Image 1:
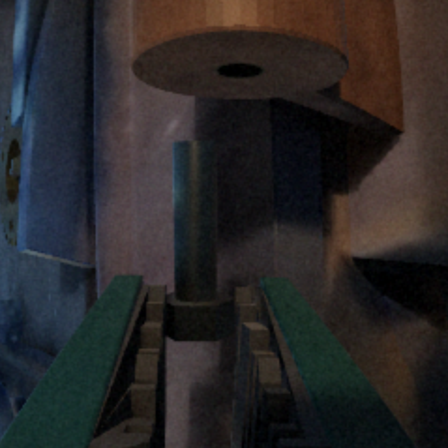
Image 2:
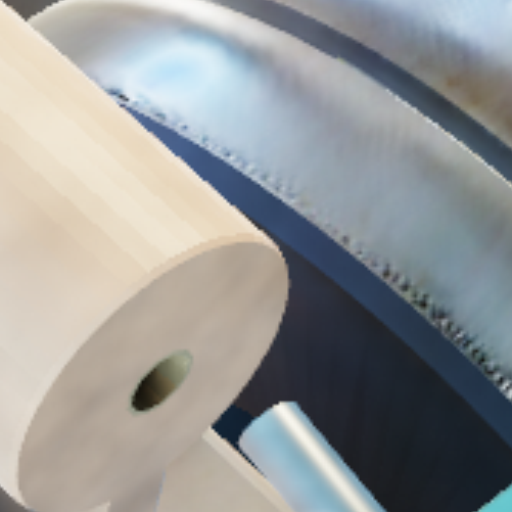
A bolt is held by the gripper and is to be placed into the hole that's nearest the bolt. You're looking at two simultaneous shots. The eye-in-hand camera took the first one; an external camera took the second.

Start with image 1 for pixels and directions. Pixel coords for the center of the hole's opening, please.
[239, 70]

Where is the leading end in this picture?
[194, 142]

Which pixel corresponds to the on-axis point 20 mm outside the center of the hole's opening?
[241, 201]

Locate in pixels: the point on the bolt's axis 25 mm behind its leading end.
[195, 317]

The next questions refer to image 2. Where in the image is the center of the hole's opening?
[160, 382]

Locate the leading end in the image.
[267, 424]

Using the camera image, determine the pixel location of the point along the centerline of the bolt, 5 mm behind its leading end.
[305, 470]

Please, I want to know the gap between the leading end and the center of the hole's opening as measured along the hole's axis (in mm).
12.2 mm

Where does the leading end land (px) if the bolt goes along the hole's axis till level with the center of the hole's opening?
[160, 328]

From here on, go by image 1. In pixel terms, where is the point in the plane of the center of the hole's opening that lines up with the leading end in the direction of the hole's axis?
[193, 59]

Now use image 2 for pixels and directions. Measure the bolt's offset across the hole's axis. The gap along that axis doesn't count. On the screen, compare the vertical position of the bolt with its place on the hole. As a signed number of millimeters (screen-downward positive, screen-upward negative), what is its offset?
-3.4 mm

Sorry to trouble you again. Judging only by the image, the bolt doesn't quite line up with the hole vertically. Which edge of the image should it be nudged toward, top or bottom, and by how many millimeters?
Bottom, 3.4 mm

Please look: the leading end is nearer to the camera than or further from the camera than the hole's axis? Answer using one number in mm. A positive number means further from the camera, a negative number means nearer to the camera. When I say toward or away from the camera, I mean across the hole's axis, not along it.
-7.5

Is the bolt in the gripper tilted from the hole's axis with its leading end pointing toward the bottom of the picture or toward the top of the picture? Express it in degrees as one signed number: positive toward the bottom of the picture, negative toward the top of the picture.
-8

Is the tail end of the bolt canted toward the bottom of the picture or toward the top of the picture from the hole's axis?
down
